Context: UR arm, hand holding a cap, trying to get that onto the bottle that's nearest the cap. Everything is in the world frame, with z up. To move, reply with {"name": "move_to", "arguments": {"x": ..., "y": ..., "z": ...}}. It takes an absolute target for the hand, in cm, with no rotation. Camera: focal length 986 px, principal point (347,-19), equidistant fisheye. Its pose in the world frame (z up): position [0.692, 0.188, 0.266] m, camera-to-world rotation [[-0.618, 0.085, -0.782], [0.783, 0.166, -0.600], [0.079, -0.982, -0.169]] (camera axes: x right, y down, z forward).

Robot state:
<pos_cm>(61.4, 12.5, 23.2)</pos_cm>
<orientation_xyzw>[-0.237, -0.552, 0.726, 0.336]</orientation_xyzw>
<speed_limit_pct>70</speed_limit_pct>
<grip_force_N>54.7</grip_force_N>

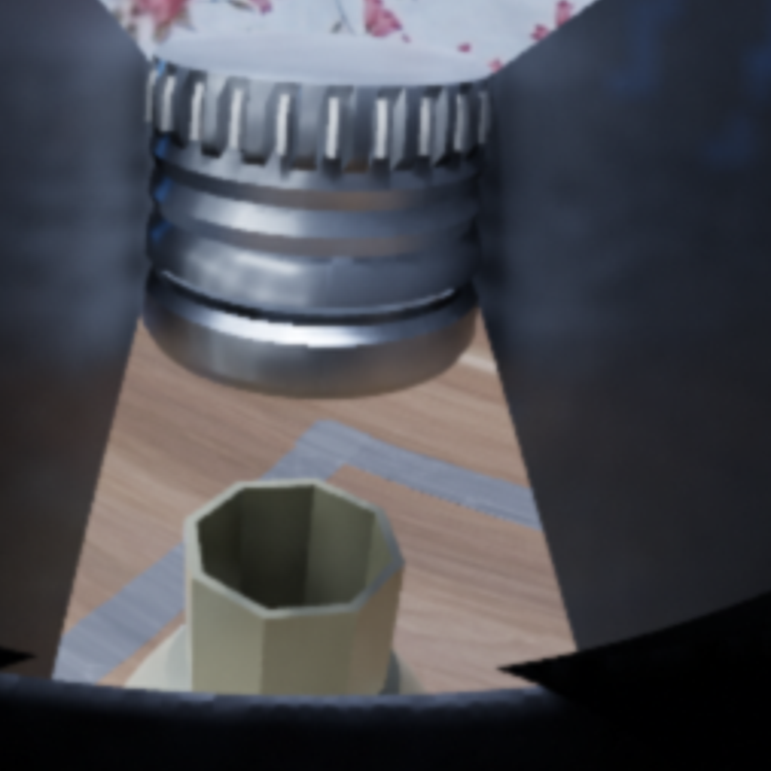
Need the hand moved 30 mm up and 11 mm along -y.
{"name": "move_to", "arguments": {"x": 61.4, "y": 11.4, "z": 26.2}}
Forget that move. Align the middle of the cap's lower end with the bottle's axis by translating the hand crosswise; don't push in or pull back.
{"name": "move_to", "arguments": {"x": 60.8, "y": 12.1, "z": 23.2}}
